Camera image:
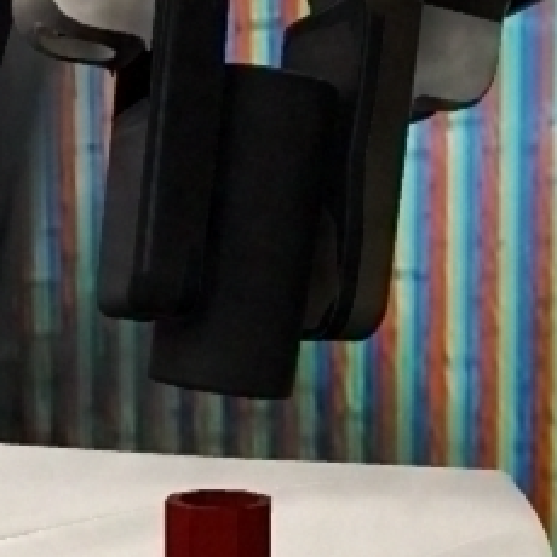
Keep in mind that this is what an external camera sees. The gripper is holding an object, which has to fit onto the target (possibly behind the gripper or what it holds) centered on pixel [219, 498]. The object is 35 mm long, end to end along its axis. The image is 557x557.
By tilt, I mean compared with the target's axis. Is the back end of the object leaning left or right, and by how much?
Right, 9°
